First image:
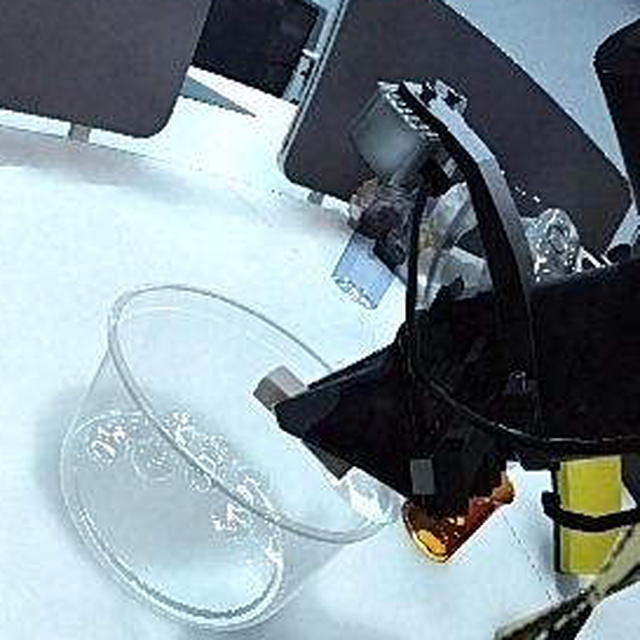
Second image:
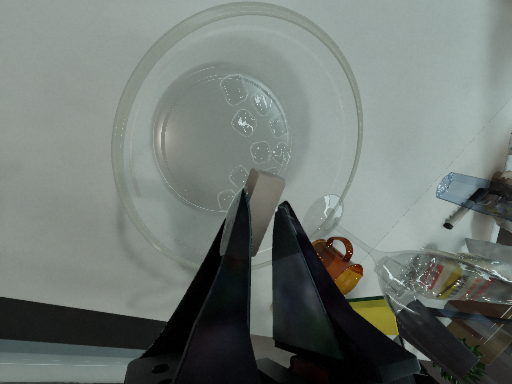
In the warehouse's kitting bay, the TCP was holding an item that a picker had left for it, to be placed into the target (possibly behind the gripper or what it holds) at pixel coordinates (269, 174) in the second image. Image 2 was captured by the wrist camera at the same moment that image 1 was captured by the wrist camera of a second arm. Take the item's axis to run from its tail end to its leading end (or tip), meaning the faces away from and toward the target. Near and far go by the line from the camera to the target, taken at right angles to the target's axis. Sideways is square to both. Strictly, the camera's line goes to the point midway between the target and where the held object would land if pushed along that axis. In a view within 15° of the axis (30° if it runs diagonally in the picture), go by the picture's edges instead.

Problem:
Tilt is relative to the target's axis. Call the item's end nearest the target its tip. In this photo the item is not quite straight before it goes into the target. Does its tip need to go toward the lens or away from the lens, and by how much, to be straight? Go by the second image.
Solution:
Toward the lens, 3.9°
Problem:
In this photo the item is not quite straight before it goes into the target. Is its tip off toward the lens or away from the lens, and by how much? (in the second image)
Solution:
Away from the lens, 3.9°
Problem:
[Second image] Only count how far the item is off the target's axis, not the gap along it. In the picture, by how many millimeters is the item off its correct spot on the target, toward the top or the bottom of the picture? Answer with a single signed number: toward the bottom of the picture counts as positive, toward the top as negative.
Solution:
+24 mm
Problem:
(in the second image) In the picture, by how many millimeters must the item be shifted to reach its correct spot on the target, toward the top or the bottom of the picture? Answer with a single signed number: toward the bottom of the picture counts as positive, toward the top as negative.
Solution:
-24 mm
